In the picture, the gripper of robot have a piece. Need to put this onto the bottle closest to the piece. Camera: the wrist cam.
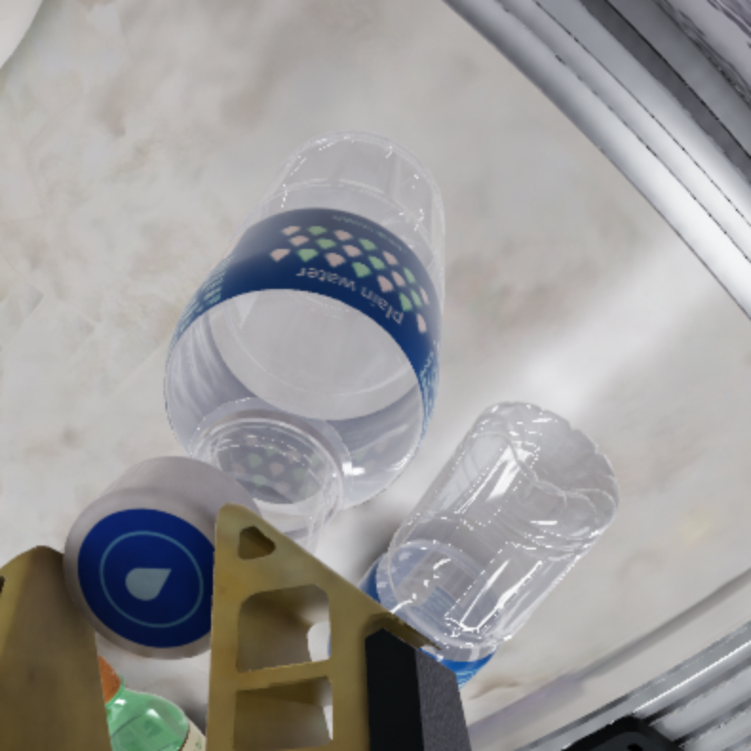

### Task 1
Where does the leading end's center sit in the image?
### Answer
(179, 541)
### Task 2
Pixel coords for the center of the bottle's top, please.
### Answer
(246, 530)
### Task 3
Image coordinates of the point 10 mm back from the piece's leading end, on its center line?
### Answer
(161, 566)
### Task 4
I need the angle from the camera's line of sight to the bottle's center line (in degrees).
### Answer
43
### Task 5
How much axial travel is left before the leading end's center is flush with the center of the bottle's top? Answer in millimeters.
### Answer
11.4 mm
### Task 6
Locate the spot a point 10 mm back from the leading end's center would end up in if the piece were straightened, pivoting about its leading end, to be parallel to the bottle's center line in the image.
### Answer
(160, 580)
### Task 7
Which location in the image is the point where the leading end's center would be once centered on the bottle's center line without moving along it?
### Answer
(230, 572)
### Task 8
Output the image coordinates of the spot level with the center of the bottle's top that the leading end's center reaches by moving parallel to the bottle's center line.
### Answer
(198, 500)
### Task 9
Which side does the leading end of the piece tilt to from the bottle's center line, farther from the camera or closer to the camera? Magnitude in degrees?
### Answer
16° farther
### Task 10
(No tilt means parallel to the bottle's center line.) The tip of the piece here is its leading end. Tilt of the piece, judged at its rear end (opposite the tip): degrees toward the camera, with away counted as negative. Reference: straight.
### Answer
16°
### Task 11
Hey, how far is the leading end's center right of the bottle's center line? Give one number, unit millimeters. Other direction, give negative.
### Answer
-10.0
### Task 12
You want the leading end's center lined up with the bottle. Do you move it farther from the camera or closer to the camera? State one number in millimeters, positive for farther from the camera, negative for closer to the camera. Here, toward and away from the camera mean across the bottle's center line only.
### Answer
+2.4
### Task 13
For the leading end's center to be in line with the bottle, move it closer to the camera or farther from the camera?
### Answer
Farther
